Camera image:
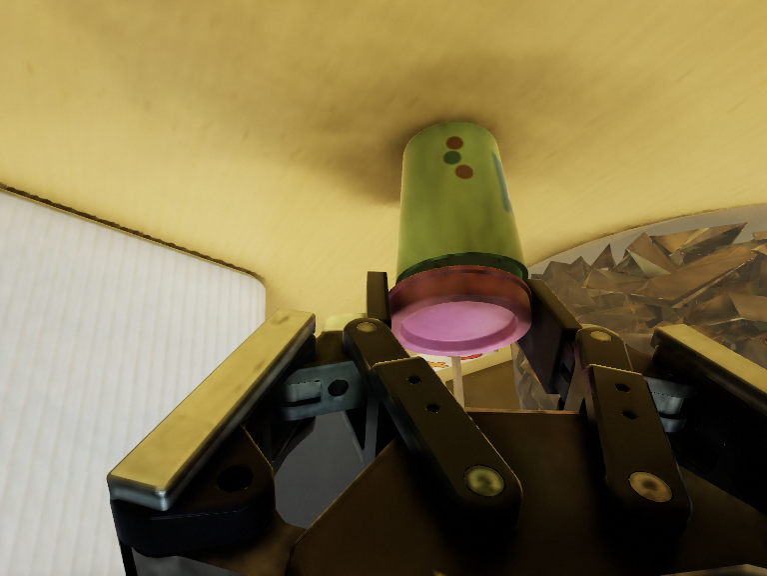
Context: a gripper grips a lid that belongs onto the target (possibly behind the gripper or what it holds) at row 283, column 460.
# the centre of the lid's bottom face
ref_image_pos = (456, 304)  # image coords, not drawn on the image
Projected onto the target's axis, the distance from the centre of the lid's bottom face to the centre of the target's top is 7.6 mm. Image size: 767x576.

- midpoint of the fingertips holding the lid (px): (450, 299)
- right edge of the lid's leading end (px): (531, 298)
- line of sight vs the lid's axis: 62.3°
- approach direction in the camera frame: [-0.01, -0.91, 0.41]
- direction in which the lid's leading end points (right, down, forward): [0.00, -0.87, 0.50]
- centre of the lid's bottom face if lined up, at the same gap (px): (462, 304)
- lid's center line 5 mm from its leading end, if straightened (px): (457, 318)
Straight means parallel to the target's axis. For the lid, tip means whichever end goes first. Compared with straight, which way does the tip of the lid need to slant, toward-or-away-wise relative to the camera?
Toward the camera
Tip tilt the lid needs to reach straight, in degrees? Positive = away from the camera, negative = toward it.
-6.1°
